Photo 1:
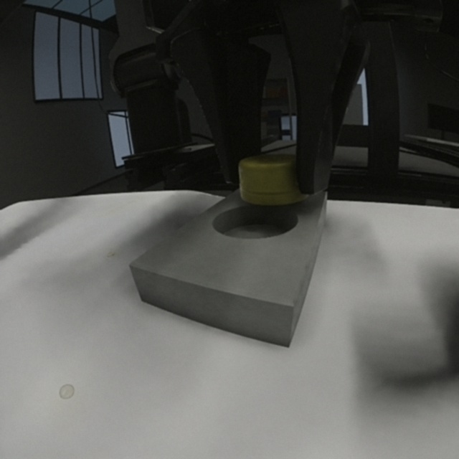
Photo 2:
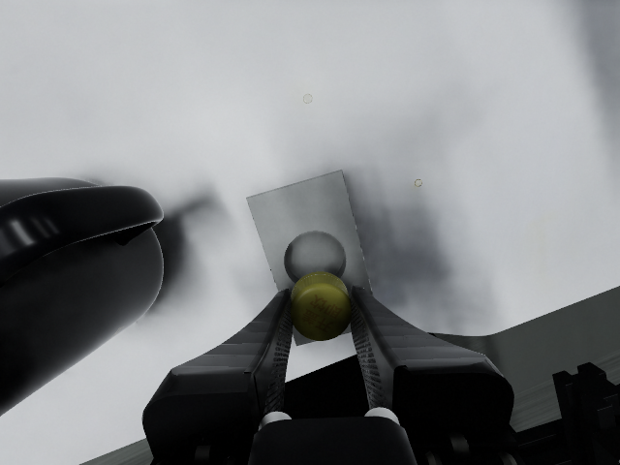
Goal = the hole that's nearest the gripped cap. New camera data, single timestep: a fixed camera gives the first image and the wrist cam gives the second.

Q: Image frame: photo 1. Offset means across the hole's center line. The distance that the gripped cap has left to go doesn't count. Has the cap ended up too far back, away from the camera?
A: Yes
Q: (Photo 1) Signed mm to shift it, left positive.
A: 9 mm
